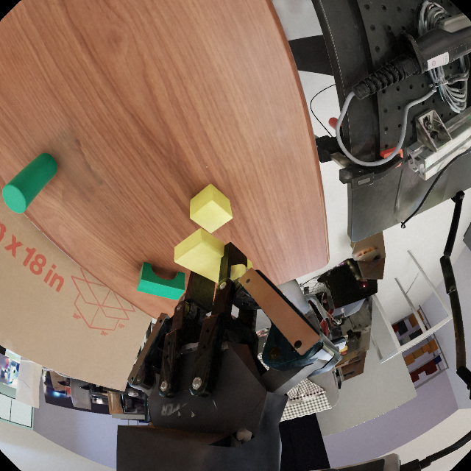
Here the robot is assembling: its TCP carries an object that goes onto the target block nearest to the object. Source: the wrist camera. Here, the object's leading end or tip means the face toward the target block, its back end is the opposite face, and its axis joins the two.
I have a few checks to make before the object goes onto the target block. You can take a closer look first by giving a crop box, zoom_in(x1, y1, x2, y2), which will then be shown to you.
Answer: zoom_in(120, 170, 250, 300)
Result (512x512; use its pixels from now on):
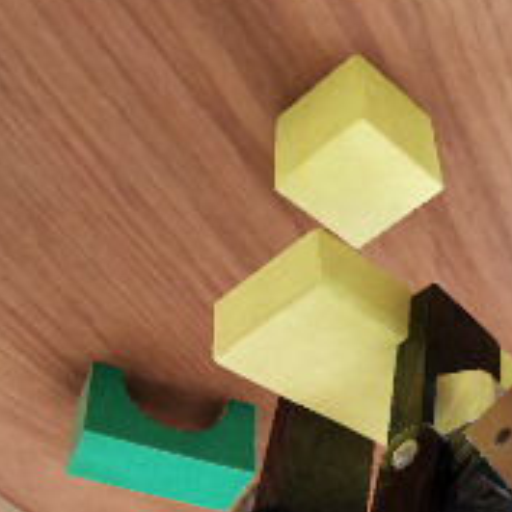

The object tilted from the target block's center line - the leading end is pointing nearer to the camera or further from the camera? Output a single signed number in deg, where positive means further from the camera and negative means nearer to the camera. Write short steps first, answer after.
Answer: If it were straight, the object would be seen about 49° from end-on
It's seen about 53° from end-on
Its back end leans 53 - 49 = 4° further from the camera, so its leading end points nearer to the camera
Final answer: -4

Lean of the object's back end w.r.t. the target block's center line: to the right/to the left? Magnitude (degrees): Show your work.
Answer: Leading end at (374, 332)
10 mm back along its center line: (378, 373)
If it were straight, that would be at (378, 371)
The difference has a component of 0.3 px to the left
At about 5.17 px/mm, that's 0.3 / 5.17 = 0.1 mm
Its back end leans asin(0.1 / 10) = 1° that way, so its leading end points to the right
Final answer: Left, 1°

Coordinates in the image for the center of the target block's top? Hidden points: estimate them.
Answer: (359, 189)

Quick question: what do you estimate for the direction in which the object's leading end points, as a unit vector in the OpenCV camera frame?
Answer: [-0.14, -0.74, 0.66]

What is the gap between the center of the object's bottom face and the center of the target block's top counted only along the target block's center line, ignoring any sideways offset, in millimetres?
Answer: 42.5 mm

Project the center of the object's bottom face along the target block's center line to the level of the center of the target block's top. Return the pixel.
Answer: (361, 197)
